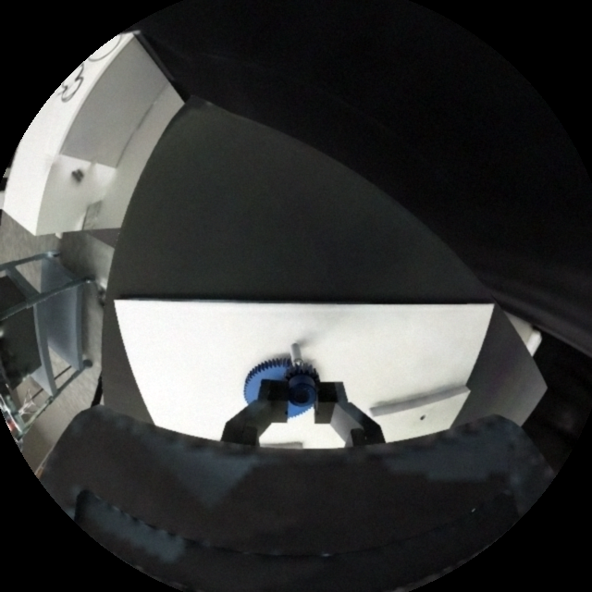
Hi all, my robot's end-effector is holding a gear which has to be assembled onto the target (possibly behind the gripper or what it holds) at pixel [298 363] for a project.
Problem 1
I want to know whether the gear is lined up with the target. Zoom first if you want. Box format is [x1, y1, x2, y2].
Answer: [270, 350, 370, 450]
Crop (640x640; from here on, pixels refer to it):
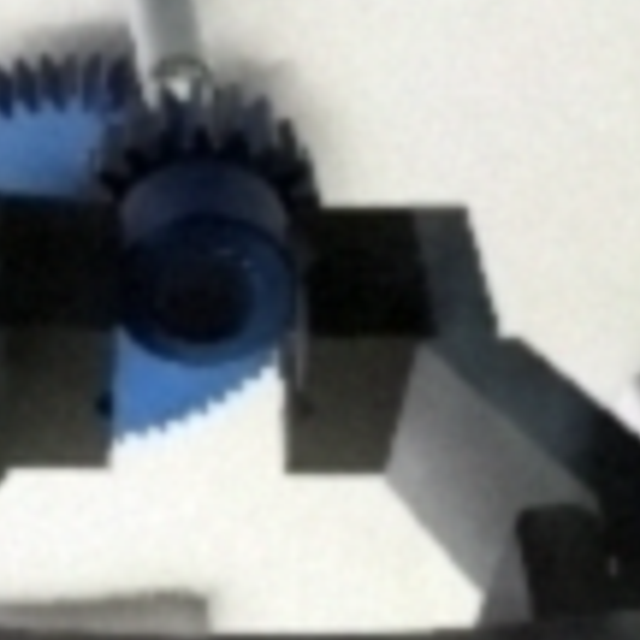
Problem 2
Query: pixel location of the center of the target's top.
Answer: (179, 88)
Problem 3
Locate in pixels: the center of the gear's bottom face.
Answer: (197, 182)
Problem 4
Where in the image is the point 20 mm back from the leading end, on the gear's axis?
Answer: (204, 291)
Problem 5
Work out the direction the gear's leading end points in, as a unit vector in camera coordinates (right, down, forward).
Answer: [-0.01, -0.10, 1.00]
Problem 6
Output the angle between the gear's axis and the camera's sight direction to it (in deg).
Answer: 27.2°
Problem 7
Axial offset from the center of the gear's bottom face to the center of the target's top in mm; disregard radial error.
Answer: 18.9 mm
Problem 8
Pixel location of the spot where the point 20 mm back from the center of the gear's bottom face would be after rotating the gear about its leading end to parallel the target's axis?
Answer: (226, 327)
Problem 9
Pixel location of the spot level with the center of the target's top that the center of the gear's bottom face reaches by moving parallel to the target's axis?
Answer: (176, 73)
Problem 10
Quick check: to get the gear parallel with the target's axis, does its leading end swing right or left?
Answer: left
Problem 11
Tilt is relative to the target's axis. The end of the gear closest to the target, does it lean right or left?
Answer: It leans right.
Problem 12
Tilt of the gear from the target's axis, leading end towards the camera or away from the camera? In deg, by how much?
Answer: away, 11.8°
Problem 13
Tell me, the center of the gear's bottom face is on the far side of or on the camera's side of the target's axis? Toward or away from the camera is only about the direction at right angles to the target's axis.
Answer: camera's side
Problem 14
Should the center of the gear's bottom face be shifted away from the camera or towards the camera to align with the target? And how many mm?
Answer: away, 2.1 mm
